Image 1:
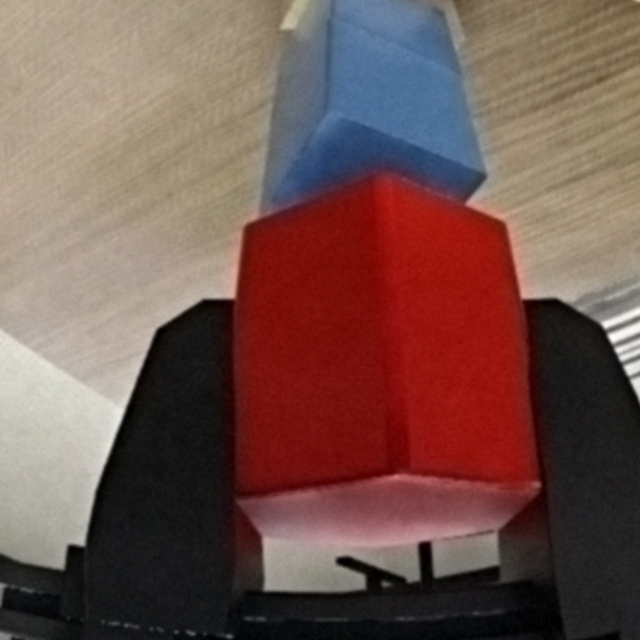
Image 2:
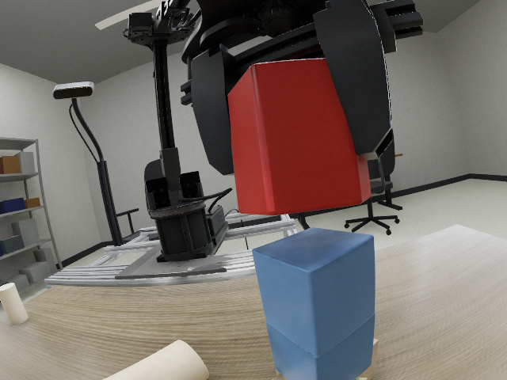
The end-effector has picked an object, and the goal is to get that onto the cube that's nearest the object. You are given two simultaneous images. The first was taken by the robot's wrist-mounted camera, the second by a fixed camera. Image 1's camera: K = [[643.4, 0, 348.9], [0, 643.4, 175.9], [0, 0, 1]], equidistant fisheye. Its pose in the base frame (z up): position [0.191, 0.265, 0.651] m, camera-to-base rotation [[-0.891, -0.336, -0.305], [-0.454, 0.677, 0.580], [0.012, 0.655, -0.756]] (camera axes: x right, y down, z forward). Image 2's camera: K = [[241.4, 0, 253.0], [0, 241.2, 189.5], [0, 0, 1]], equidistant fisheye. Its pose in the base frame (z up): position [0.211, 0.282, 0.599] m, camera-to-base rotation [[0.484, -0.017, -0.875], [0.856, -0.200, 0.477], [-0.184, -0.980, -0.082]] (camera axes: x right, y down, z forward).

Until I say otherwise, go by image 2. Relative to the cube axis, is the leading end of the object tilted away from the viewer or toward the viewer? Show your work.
Leading end at (306, 206)
30 mm back along its center line: (294, 116)
If it were straight, that would be at (290, 114)
The difference has a component of 2.0 px away from the viewer
At about 0.58 px/mm, that's 2.0 / 0.58 = 3.4 mm
Its rear end leans asin(3.4 / 30) = 7° that way, so its leading end points toward the viewer
=> Toward

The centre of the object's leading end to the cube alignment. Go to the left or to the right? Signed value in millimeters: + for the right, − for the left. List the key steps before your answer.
Leading end at (306, 206), cube at (311, 242)
Gap along the axis ≈ 11.9 mm
Pushed straight on, it lands at (311, 240)
Its miss has a component of 0.8 px to the right
Scale that way ≈ 3.02 px/mm
Offset = 0.8 / 3.02 = 0.3 mm
=> -0.3

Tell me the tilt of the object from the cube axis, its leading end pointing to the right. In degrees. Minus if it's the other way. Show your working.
Leading end at (306, 206)
30 mm back along its center line: (294, 116)
If it were straight, that would be at (290, 114)
The difference has a component of 4.3 px to the right
At about 3.04 px/mm, that's 4.3 / 3.04 = 1.4 mm
Its rear end leans asin(1.4 / 30) = 3° that way, so its leading end points to the left
=> -3

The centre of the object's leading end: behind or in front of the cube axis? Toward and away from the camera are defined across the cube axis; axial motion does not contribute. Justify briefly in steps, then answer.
Image 2: leading end at (306, 206), cube at (311, 242)
Image 1: leading end at (374, 265), cube at (369, 205)
Let g be the gap along the axis, d the offset away from image 2's camera, and s the offset to the right in image 2
s ≈ 0.3 mm
In image 2 it looks 11.9 mm out along the axis: 0.94 g + 0.33 d = 11.9
In image 1 it looks 9.6 mm out along the axis: 0.69 g + 0.68 d + 0.24 s = 9.6
Solving: g = 12.0 mm, d = 1.8 mm
=> Behind
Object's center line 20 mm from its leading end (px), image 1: (379, 380)
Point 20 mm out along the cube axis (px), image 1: (374, 298)
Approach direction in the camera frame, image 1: [-0.01, -0.65, 0.76]
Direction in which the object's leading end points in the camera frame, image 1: [-0.01, -0.74, 0.67]
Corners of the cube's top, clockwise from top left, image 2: (249, 248), (312, 225), (375, 233), (309, 271)
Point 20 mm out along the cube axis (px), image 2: (302, 182)
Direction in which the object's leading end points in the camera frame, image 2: [0.12, 0.99, -0.02]
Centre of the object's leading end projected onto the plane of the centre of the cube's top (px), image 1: (372, 213)

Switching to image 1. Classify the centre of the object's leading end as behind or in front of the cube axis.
Behind

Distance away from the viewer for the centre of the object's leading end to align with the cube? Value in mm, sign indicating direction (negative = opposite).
-1.9
